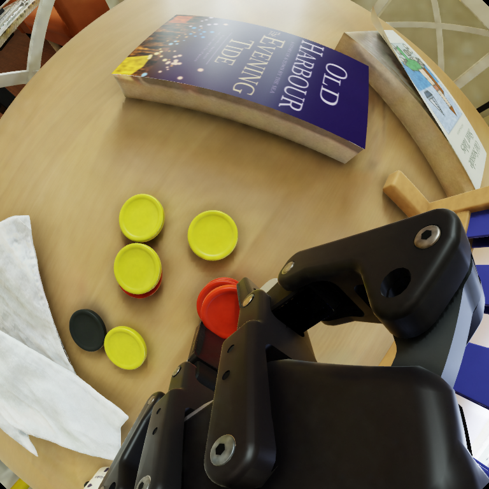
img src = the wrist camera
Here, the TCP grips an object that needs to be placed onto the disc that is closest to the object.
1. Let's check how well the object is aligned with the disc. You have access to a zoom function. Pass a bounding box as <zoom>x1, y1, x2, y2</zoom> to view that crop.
<zoom>160, 230, 290, 360</zoom>
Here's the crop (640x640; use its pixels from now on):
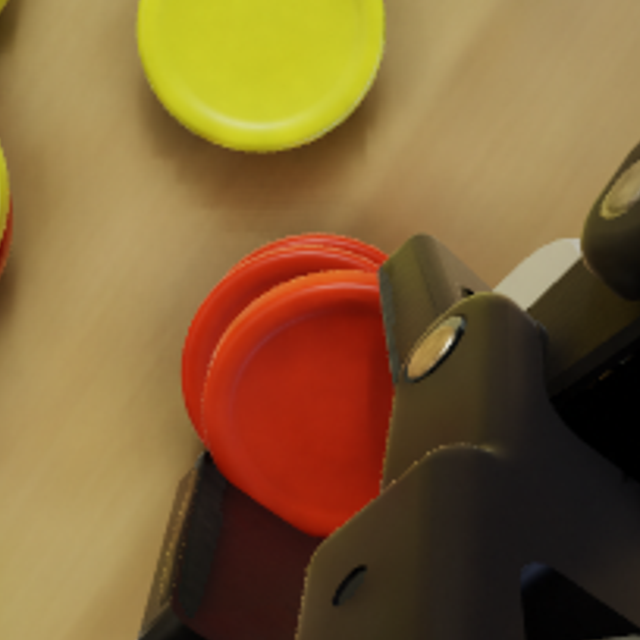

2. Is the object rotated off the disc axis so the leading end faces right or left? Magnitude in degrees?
Right, 1°

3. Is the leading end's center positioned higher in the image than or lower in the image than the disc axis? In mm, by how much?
Lower, 0.8 mm

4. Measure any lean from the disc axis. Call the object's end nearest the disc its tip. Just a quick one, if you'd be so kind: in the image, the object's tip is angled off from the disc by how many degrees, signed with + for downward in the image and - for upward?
-11°

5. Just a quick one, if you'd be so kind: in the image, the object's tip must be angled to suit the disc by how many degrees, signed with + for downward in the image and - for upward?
+11°

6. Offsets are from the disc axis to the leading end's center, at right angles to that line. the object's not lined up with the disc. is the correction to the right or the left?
to the left

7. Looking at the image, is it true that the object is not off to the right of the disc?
No

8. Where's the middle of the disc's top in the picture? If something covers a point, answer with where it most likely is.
(310, 378)

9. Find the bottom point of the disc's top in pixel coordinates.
(311, 502)

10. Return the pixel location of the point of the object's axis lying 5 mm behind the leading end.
(345, 417)

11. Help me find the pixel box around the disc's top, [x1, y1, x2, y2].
[179, 250, 438, 502]

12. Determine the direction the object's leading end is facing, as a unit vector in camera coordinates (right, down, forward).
[-0.08, -0.12, 0.99]

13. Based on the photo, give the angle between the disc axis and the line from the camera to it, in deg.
12°

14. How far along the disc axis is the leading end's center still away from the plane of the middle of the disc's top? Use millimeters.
Unclear from nearly end-on: roughly 0 to 11 mm. A look from the side would settle it.

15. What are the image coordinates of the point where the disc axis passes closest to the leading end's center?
(310, 393)

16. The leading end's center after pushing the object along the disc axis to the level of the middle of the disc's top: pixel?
(342, 384)
